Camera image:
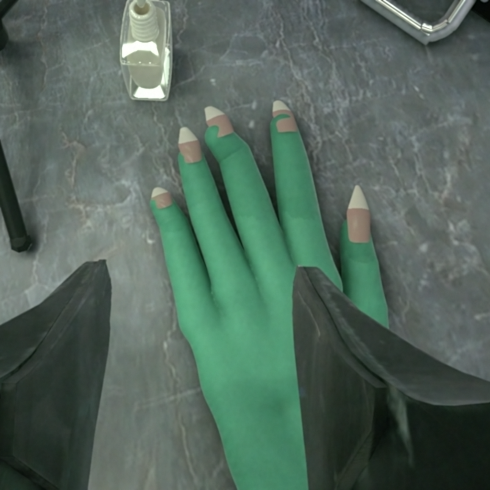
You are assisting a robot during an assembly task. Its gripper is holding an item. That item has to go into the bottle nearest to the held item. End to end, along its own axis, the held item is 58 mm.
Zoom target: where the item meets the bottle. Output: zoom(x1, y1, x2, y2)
zoom(100, 0, 200, 100)
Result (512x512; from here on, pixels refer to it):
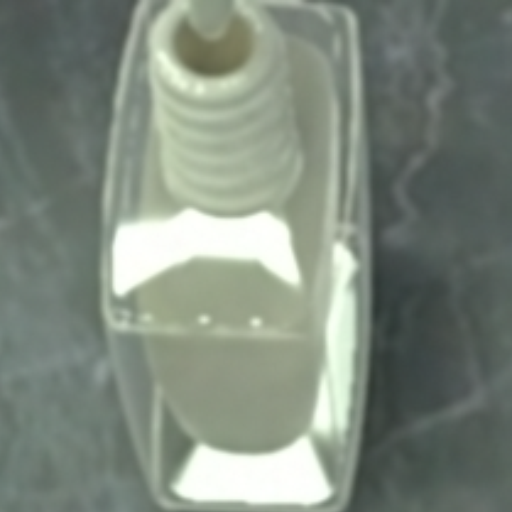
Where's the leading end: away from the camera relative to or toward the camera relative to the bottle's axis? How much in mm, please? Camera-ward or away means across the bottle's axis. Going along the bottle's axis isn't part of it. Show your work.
Leading end at (213, 27), bottle at (213, 41)
Gap along the axis ≈ 1.2 mm
Pushed straight in, it lands at (215, 37)
Its miss has a component of 3.4 px away from the camera
Scale that way ≈ 10.24 px/mm
Offset = 3.4 / 10.24 = 0.3 mm
So: Away, 0.3 mm
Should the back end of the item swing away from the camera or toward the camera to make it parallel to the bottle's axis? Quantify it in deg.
Away, 8°
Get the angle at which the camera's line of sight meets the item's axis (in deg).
32°
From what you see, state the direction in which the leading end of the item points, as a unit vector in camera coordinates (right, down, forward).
[-0.14, 0.17, 0.98]
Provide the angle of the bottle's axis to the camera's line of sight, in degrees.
39°
